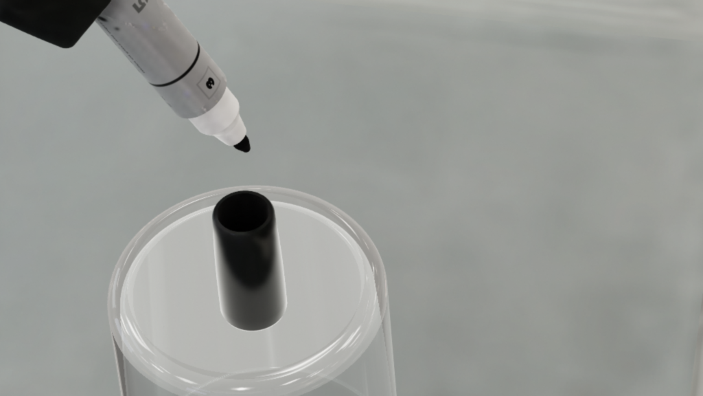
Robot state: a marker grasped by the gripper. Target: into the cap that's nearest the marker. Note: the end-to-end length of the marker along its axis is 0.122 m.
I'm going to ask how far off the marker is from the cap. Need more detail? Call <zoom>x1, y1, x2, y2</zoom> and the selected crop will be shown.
<zoom>180, 80, 370, 270</zoom>
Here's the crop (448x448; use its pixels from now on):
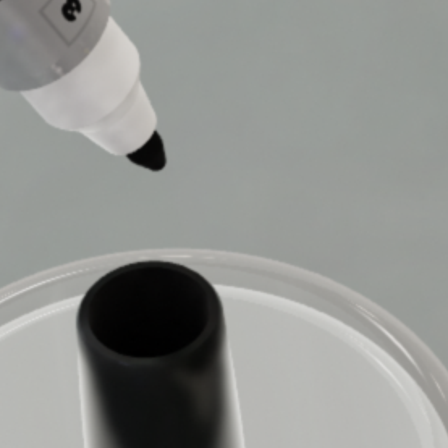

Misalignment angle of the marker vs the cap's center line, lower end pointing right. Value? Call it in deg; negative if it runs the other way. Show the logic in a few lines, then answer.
Lower end at [160, 166]
20 mm back along its center line: [66, 55]
If it were straight, that would be at [146, 35]
The difference has a component of 81.6 px left
At about 9.46 px/mm, that's 81.6 / 9.46 = 8.6 mm
Its rear end leans asin(8.6 / 20) = 25° that way, so its lower end points right
So: 25

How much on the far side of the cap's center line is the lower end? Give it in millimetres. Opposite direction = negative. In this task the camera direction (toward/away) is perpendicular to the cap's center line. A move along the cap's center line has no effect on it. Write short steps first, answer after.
Lower end at [160, 166], cap at [149, 312]
Gap along the axis ≈ 13.9 mm
Pushed straight in, it lands at [170, 253]
Its miss has a component of 55.9 px farther from the camera
Scale that way ≈ 6.67 px/mm
Offset = 55.9 / 6.67 = 8.4 mm
So: 8.4

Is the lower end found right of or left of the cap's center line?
right
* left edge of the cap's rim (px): [87, 319]
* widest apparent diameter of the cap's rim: 123 px
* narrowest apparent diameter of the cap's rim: 90 px
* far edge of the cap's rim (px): [144, 267]
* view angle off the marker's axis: 50°
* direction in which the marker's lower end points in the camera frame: [0.47, 0.57, 0.67]
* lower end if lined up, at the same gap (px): [139, 224]
